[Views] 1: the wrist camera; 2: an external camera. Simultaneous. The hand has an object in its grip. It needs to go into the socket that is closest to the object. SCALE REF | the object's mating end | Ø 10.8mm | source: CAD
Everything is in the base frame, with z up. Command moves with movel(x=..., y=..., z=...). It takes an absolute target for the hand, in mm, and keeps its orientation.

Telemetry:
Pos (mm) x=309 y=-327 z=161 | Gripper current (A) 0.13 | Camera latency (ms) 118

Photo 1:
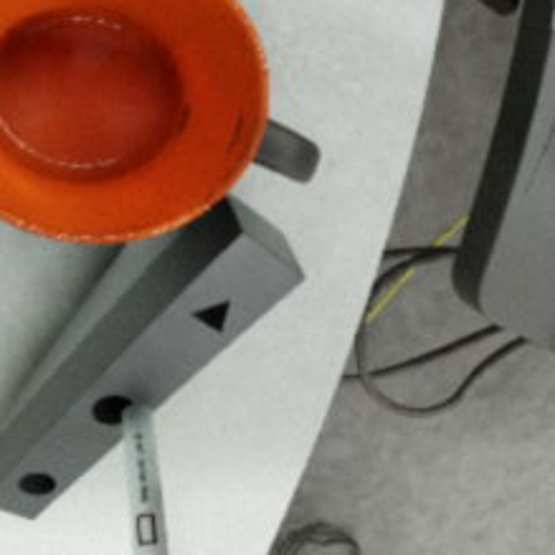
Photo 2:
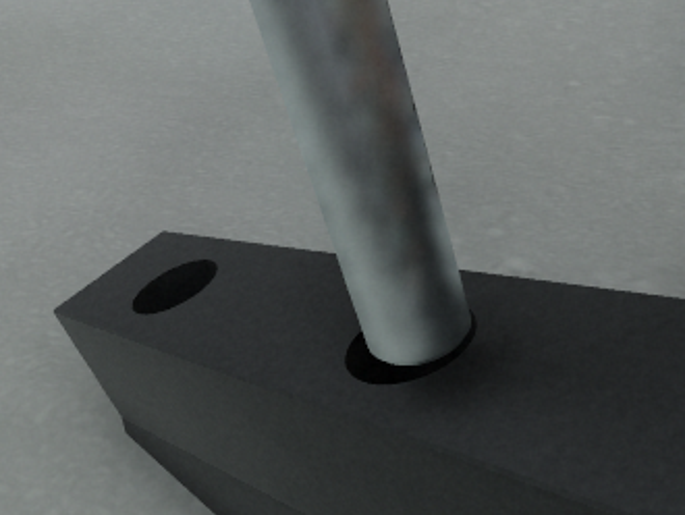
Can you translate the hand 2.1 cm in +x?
movel(x=330, y=-327, z=161)
